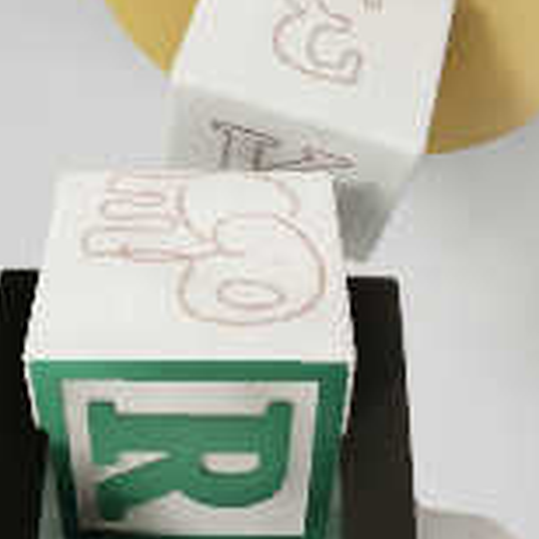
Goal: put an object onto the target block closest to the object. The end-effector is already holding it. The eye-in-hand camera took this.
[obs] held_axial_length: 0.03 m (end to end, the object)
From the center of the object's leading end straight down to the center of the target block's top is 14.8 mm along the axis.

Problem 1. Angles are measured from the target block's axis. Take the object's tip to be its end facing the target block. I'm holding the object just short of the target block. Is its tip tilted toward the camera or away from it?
Away from the camera.

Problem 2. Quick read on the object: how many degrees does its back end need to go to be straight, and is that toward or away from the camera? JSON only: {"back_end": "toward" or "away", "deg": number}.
{"back_end": "away", "deg": 26}

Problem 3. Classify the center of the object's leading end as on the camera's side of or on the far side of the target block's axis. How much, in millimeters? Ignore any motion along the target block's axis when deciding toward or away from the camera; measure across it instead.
1.0 mm to the far side

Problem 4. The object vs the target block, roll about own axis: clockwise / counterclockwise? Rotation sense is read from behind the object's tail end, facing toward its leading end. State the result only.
Counterclockwise

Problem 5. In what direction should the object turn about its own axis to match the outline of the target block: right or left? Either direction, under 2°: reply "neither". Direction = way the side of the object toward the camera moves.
Right

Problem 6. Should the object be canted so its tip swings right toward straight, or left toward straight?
Right

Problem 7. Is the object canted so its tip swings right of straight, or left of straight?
Left
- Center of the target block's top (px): (277, 181)
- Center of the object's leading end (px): (197, 271)
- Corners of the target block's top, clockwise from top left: (166, 75), (425, 154), (366, 269), (154, 204)
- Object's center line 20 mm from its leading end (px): (193, 392)
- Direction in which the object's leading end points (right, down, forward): [0.07, -0.69, 0.72]
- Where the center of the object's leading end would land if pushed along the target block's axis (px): (231, 170)
